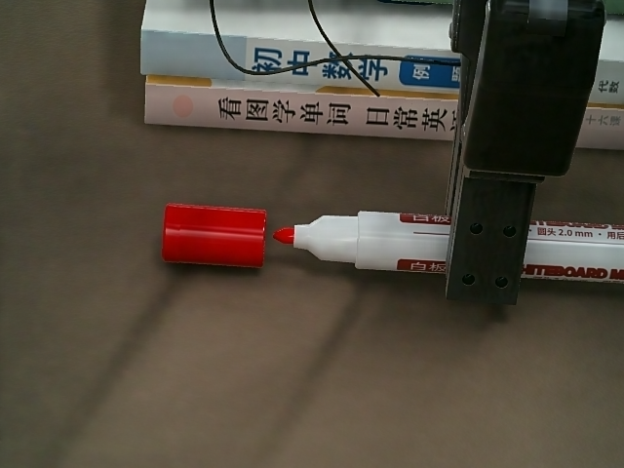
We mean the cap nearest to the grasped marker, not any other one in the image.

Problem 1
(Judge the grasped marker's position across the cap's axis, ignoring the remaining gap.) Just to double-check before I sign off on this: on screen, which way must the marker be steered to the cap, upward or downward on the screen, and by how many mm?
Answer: Downward, 1.3 mm

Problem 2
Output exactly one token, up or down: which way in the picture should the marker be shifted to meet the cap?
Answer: down

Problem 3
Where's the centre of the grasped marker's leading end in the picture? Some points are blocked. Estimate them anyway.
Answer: (273, 235)

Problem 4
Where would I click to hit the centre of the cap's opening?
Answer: (264, 239)

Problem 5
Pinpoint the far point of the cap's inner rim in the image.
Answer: (264, 239)

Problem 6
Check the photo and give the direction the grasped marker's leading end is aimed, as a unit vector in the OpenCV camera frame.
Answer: [-1.00, -0.05, -0.01]

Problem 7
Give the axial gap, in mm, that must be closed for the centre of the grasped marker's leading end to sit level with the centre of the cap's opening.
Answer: 2.4 mm

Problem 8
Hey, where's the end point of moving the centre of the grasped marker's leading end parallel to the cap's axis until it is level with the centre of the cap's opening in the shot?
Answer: (264, 234)

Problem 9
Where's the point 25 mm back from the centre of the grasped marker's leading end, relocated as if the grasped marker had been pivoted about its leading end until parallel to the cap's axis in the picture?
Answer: (360, 240)
